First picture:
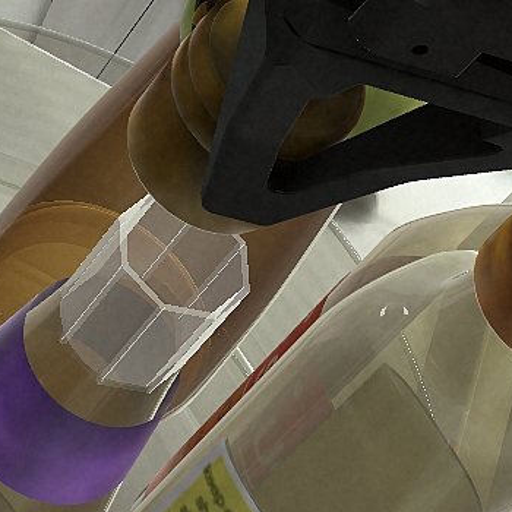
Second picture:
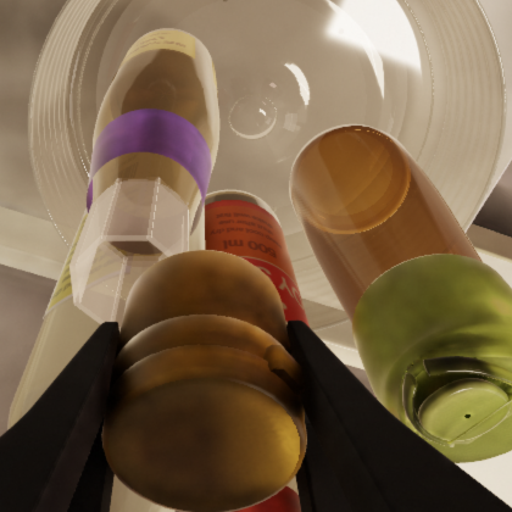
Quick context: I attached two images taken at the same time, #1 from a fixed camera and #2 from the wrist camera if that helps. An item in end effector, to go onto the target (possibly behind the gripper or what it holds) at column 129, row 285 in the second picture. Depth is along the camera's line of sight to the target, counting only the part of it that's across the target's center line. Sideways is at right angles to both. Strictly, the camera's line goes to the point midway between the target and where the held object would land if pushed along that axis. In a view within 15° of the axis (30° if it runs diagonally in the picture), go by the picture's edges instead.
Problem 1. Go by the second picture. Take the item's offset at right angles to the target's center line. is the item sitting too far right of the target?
yes
